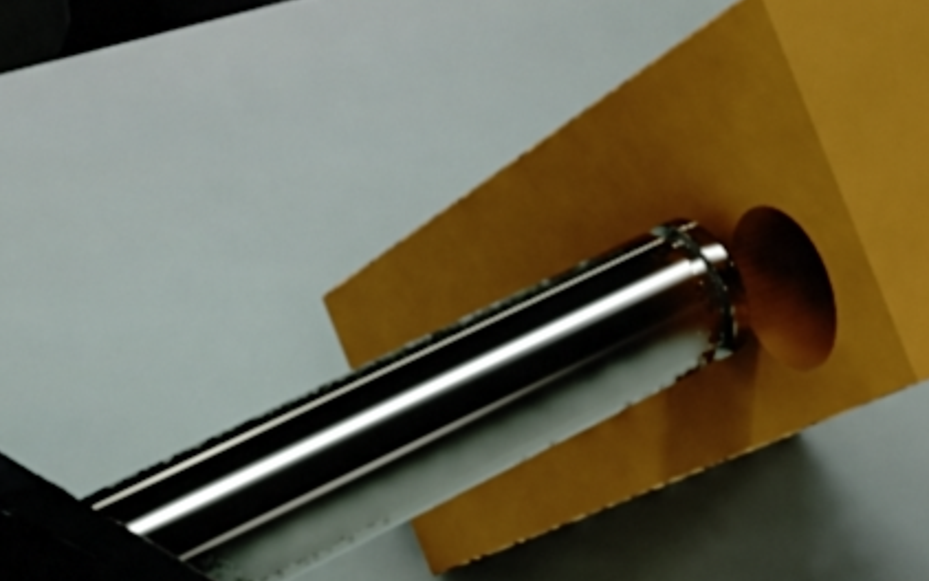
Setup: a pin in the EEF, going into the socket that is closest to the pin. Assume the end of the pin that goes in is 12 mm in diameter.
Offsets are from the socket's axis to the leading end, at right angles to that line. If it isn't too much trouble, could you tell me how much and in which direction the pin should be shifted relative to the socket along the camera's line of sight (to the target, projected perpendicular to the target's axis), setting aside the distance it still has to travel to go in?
9 mm toward the camera
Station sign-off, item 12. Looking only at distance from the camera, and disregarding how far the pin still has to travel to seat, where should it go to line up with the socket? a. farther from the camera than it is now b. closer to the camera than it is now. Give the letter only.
b
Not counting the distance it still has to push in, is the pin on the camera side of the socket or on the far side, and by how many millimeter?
On the far side, 9 mm.
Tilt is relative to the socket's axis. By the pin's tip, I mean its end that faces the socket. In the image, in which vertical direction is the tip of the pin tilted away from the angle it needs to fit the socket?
Up
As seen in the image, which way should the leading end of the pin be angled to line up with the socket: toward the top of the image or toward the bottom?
bottom
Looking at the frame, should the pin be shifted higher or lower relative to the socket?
Lower
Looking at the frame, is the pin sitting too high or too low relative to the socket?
Too high
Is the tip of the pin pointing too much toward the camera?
Yes
